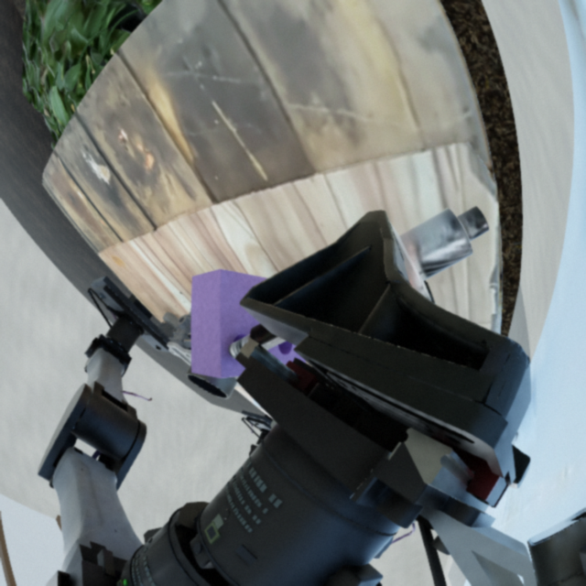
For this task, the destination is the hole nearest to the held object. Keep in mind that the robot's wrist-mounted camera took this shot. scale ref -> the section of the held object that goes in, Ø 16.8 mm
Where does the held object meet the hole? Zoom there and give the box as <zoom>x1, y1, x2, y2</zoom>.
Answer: <zoom>180, 310, 280, 410</zoom>
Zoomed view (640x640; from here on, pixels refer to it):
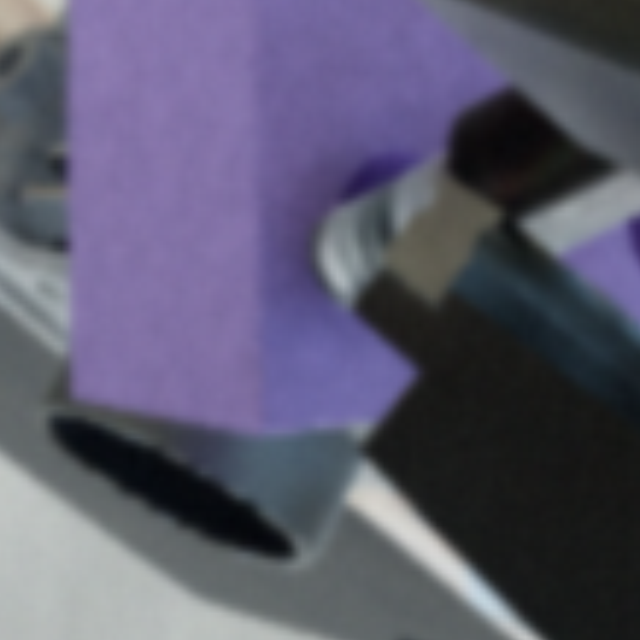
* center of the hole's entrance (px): (398, 230)
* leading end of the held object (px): (346, 263)
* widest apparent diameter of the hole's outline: 160 px
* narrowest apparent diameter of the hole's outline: 119 px
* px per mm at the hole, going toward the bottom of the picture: 9.0
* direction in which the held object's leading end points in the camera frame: [-0.78, 0.45, 0.43]
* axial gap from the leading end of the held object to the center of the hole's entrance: 2.8 mm
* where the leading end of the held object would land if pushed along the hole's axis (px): (329, 262)
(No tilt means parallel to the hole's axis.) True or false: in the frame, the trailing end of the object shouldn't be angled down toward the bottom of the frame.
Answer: False
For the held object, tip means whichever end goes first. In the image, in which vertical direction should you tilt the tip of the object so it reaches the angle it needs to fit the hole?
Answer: Up
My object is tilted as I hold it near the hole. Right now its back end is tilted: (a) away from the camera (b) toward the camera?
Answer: a
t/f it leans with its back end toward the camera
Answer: false
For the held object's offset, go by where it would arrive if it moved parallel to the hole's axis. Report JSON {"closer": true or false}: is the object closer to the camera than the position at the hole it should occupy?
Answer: {"closer": true}
